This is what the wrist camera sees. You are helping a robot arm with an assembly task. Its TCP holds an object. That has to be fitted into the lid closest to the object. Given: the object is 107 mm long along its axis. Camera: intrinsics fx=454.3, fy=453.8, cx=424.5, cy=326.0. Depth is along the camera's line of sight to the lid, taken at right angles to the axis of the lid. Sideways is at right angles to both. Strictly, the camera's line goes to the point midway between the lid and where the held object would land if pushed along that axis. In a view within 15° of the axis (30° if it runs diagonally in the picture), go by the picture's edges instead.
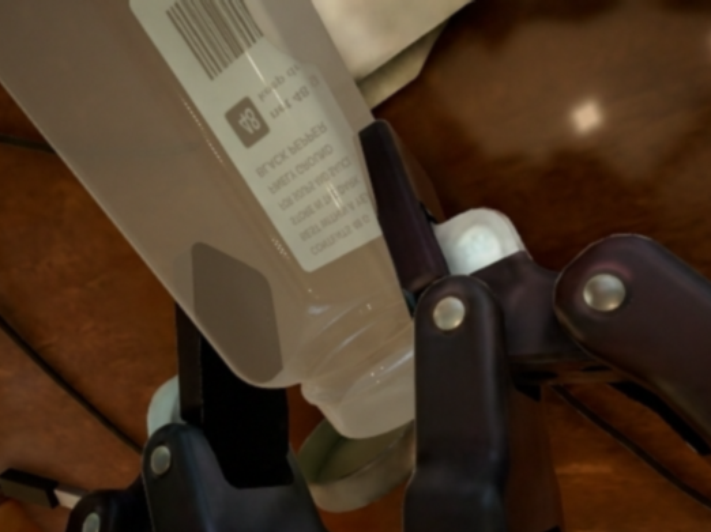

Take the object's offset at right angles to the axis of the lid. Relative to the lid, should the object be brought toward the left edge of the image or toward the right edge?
It should be brought toward the left edge.
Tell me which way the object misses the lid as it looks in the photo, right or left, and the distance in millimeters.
Right, 14.6 millimeters
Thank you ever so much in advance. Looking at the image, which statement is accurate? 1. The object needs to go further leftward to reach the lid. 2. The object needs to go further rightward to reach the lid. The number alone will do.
1
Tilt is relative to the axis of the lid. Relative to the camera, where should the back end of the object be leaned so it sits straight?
Away from the camera
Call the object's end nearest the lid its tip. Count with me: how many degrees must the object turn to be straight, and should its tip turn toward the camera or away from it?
3 degrees, toward the camera.
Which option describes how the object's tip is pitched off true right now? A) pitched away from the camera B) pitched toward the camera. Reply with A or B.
A
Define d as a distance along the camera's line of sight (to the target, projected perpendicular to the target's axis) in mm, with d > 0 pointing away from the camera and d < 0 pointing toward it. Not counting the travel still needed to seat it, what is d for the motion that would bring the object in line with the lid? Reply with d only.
21.8
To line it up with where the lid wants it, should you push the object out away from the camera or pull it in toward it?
Push out
